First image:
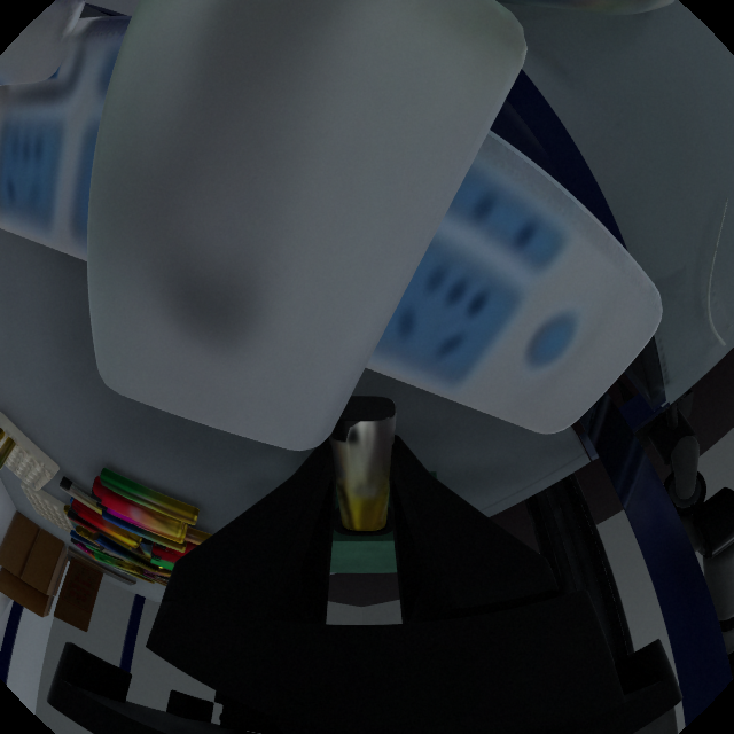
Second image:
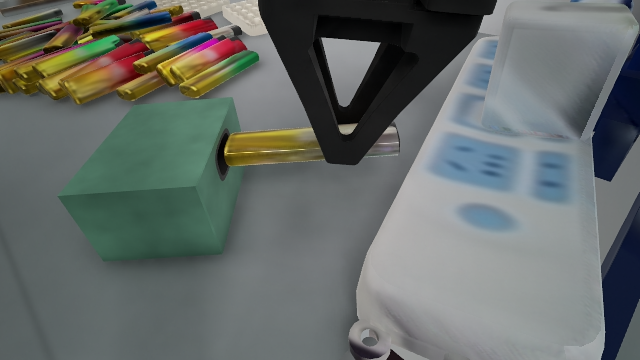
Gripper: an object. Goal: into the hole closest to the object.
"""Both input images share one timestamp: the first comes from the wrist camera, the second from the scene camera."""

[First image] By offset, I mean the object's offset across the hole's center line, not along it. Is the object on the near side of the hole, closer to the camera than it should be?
Yes
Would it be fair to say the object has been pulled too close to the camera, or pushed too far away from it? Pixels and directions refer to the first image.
pulled
